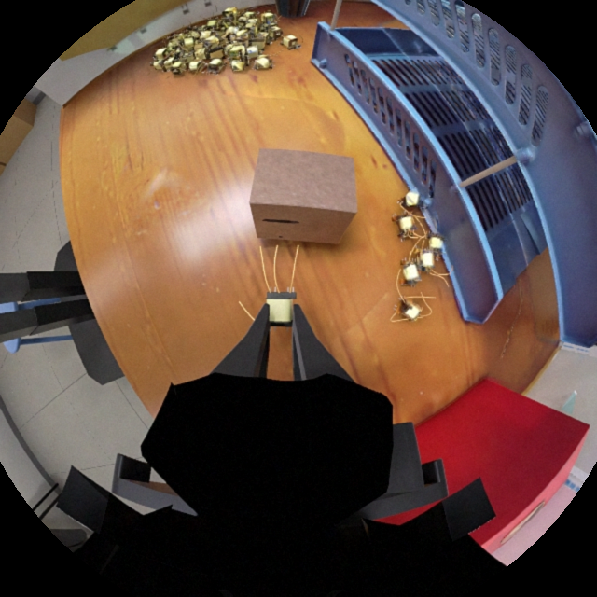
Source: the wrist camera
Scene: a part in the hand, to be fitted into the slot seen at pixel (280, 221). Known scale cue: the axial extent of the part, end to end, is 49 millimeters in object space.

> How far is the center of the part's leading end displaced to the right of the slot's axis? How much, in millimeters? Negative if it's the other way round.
0
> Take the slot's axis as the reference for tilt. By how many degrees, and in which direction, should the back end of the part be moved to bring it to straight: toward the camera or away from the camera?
9°, toward the camera
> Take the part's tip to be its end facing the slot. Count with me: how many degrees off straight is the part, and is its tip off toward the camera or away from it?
9 degrees, toward the camera.
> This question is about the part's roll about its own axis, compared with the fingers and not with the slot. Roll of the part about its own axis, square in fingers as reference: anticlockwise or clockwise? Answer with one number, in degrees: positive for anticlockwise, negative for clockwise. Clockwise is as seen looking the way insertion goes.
11
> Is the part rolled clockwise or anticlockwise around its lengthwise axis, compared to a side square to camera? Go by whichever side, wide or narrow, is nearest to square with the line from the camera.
anticlockwise
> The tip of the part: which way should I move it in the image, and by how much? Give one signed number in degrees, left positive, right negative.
-3°
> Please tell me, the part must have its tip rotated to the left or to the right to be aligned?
To the right.
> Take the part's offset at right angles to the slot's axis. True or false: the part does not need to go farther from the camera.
False
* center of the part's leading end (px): [279, 245]
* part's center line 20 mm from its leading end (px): [278, 280]
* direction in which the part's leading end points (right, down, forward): [0.01, -1.00, 0.00]
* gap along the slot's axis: 21 mm
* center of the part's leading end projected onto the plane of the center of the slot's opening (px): [282, 213]
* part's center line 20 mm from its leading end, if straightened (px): [276, 279]
